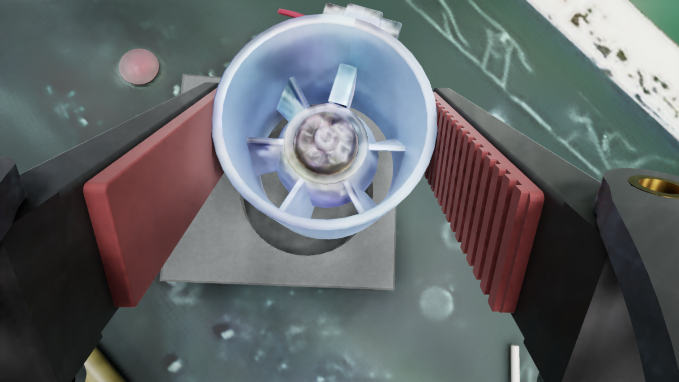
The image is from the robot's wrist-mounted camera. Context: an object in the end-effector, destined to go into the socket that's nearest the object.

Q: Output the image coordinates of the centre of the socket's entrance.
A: (307, 188)
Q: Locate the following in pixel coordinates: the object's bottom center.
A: (326, 166)
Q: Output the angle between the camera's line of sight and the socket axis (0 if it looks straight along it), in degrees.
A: 9
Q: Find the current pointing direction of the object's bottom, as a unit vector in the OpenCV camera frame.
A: [-0.02, 0.17, 0.99]
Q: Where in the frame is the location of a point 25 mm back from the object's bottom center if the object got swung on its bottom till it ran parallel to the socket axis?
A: (333, 150)
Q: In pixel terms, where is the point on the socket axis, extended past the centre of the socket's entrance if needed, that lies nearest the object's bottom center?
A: (310, 176)
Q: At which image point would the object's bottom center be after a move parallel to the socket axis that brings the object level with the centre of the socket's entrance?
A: (321, 179)
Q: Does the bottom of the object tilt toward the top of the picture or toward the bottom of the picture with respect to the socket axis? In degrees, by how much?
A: 1 deg down
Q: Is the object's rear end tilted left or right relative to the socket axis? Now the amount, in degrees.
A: 5 deg left
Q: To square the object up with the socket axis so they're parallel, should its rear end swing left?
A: no
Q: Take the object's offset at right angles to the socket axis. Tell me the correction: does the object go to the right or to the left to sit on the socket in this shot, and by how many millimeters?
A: To the left, 6.4 millimeters
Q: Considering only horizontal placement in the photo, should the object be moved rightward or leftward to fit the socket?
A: It should be moved leftward.
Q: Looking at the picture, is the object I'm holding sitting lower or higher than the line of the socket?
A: higher
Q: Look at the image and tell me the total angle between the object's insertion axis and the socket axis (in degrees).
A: 5
